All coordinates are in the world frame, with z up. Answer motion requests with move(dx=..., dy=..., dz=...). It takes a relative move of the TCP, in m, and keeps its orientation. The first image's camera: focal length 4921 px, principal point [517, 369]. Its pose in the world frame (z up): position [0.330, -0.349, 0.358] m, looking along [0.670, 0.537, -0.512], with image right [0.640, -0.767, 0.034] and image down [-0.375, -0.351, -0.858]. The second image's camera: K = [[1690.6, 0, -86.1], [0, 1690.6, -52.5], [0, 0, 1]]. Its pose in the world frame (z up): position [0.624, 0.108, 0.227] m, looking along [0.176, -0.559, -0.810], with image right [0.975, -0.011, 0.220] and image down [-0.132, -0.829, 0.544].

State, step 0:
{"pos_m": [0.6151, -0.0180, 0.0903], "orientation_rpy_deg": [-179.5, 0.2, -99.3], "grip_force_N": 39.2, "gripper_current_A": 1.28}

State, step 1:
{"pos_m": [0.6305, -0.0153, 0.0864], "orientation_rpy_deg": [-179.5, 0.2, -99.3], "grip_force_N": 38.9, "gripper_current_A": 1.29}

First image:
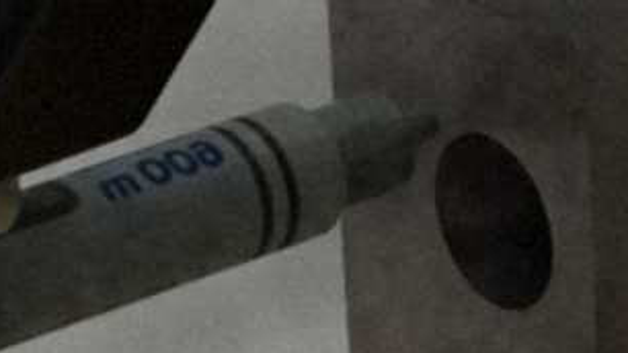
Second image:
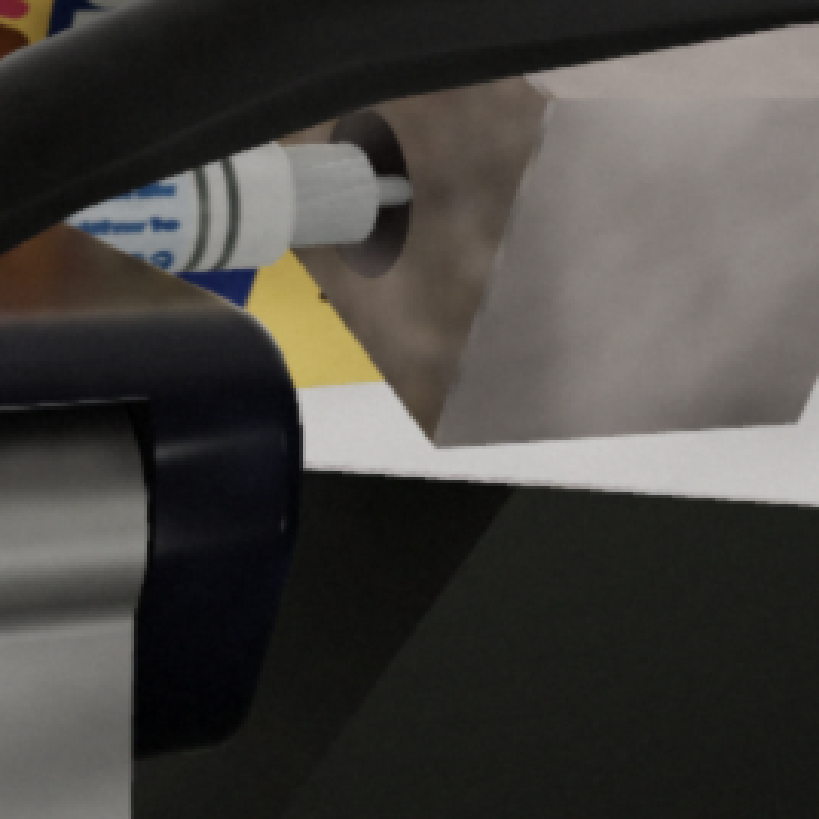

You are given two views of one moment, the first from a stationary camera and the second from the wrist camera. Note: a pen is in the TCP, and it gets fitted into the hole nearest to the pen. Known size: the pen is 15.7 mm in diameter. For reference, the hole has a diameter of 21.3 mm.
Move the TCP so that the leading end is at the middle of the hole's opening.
move(dx=0.0000, dy=-0.0090, dz=-0.0097)
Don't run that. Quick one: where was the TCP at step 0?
[0.6151, -0.0180, 0.0903]
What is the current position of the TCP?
[0.6305, -0.0153, 0.0864]
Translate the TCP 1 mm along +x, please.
move(dx=0.0010, dy=0.0000, dz=0.0000)
